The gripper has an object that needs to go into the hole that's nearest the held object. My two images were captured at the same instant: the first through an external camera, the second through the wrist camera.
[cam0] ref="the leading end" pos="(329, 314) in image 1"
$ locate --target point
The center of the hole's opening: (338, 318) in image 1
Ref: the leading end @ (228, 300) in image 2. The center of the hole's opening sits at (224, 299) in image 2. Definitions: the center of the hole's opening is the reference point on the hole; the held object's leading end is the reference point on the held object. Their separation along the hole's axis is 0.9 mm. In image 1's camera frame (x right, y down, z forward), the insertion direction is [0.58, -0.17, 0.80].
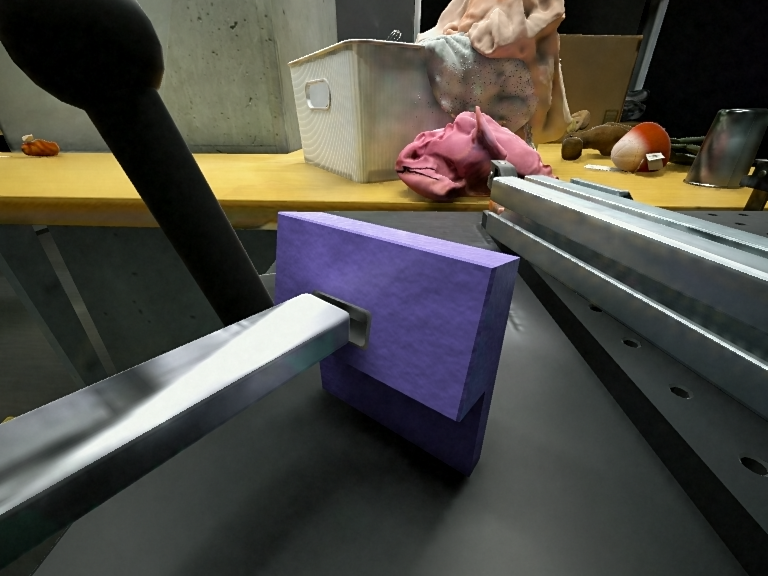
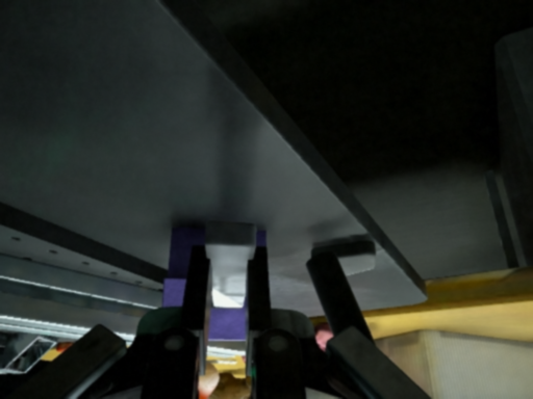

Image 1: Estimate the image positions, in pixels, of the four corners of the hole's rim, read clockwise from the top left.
(315, 291), (368, 313), (363, 347), (312, 323)

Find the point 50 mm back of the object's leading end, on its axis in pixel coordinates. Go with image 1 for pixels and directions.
(67, 452)

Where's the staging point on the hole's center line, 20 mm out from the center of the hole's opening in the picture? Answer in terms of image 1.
(269, 343)

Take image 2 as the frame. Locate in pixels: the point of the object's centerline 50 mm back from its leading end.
(230, 282)

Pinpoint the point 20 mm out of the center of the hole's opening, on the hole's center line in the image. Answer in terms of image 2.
(225, 298)

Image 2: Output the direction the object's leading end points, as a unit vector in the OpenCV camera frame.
[-0.09, 0.37, 0.92]

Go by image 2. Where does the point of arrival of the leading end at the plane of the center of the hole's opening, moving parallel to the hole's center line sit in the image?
(228, 300)

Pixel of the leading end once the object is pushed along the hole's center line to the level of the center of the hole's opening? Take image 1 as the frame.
(331, 313)

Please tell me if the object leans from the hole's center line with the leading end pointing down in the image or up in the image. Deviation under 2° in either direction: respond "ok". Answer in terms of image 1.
Up

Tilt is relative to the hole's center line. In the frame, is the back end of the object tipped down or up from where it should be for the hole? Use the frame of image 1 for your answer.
down

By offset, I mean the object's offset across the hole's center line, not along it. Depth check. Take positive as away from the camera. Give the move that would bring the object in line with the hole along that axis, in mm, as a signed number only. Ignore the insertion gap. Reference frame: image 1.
-2

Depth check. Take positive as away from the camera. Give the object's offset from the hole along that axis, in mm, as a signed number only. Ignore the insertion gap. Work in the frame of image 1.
+2

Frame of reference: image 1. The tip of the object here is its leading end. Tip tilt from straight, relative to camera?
4° toward the camera.

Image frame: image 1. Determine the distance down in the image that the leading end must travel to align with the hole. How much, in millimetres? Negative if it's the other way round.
2

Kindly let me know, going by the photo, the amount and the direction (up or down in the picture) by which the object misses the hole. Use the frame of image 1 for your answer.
Up, 2 mm

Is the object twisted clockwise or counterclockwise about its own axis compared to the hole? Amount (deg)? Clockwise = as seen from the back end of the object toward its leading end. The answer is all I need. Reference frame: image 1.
0°

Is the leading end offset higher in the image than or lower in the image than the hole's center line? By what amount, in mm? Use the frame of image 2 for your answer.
Lower, 1 mm

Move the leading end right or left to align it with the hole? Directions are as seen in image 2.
Left

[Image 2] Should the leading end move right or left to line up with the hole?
Left
